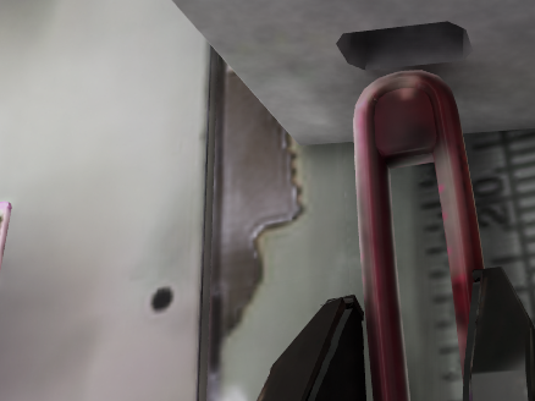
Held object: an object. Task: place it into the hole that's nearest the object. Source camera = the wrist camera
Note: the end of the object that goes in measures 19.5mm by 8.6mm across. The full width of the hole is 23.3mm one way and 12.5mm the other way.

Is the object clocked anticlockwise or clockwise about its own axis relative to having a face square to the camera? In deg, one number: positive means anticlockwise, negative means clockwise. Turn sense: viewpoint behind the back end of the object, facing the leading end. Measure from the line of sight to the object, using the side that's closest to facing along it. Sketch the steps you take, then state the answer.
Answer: Across its leading end, its midline runs from (372, 81) to (433, 71)
Square to the camera, that would run from (372, 80) to (433, 73)
So it's rolled about 7° anticlockwise
Answer: +7

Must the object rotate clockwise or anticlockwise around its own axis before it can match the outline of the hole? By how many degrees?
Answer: 5° anticlockwise

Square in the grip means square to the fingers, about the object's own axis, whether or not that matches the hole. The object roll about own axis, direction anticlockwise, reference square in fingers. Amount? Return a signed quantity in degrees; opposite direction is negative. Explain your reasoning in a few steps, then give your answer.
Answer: Across its leading end, its midline runs from (372, 81) to (433, 71)
Square in the fingers, that would run from (373, 83) to (432, 70)
So it's rolled about 6° clockwise
Answer: -6

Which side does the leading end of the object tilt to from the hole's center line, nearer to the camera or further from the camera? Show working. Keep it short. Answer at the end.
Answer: If it were straight, the object would be seen about 59° from end-on
It's seen about 63° from end-on
Its back end leans 63 - 59 = 4° further from the camera, so its leading end points nearer to the camera
Answer: Nearer

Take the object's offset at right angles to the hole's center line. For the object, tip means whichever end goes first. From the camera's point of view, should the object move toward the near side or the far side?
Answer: Toward the near side.

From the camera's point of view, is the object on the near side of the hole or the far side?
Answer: The far side.

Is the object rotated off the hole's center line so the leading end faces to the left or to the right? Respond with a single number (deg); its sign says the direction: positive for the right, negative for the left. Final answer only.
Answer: -9

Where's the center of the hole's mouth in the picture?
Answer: (404, 47)

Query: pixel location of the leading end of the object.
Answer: (402, 76)

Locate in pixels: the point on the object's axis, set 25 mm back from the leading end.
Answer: (416, 207)

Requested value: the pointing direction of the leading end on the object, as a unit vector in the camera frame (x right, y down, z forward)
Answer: [-0.08, -0.93, 0.36]

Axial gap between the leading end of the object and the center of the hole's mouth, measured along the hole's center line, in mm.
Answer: 2.3 mm

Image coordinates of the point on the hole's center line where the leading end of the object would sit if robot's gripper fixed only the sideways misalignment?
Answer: (403, 58)

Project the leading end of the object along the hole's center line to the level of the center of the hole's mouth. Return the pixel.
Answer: (403, 66)
